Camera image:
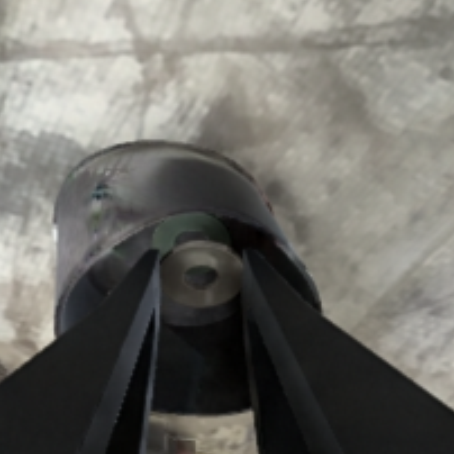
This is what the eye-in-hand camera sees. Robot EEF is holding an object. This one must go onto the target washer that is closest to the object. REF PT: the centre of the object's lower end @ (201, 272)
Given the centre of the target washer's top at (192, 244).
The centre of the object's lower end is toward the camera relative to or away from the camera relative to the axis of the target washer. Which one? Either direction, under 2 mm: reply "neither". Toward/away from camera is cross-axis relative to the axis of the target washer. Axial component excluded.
Toward
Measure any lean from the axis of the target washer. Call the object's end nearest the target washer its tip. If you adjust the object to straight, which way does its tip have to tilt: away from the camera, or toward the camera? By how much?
Away from the camera, 5.3 degrees
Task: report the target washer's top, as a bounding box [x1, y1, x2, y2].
[152, 211, 232, 275]
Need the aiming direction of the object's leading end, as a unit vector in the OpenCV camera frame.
[-0.02, -0.51, 0.86]
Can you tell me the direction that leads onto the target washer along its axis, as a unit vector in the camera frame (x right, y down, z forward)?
[-0.03, -0.42, 0.90]
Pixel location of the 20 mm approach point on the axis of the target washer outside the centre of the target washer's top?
(193, 290)
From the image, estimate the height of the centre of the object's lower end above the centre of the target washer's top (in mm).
23.5 mm
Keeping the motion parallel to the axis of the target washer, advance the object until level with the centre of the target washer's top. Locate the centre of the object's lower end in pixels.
(199, 220)
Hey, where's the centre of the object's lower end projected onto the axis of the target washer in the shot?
(193, 299)
